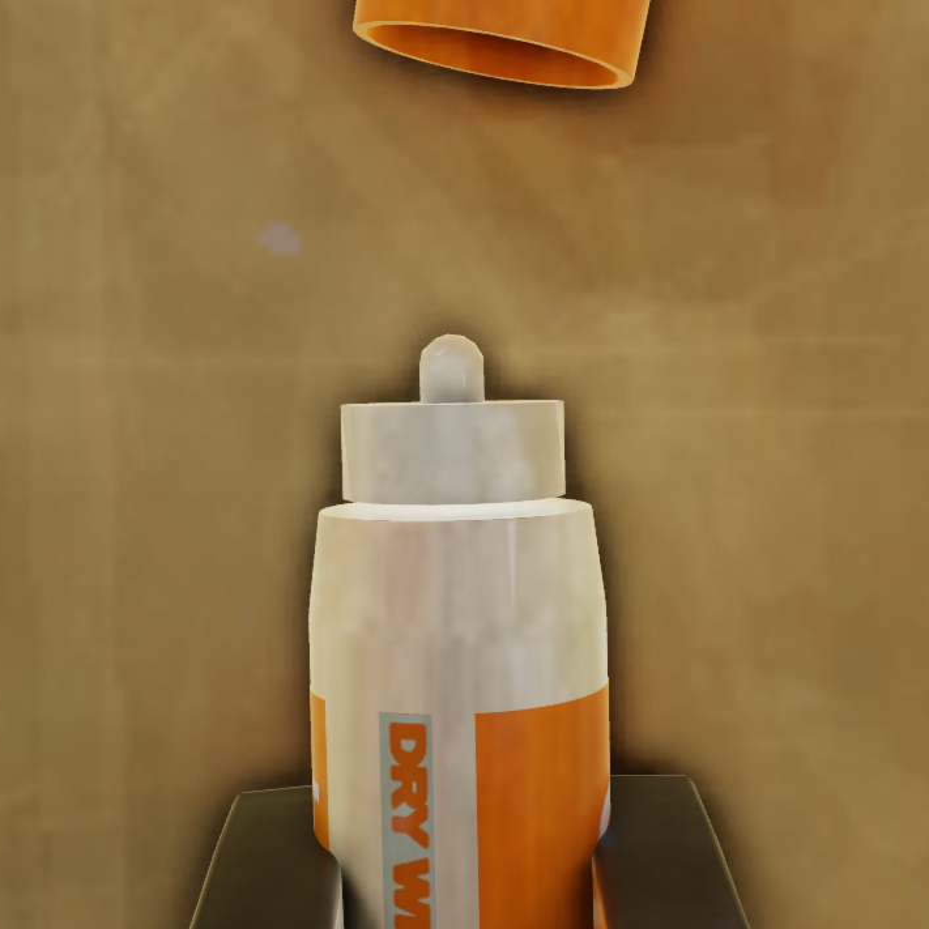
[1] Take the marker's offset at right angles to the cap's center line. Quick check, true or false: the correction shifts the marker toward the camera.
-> True
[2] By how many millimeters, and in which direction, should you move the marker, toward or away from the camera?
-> 3 mm toward the camera
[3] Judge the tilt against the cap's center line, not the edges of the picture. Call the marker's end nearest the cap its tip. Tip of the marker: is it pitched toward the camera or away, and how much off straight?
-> Away, 3.3°
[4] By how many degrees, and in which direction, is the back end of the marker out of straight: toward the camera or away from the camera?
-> 3.3°, toward the camera
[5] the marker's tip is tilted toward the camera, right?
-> no
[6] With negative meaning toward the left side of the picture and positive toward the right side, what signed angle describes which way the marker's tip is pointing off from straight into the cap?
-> -11.2°
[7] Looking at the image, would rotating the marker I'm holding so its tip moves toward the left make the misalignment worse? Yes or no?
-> Yes
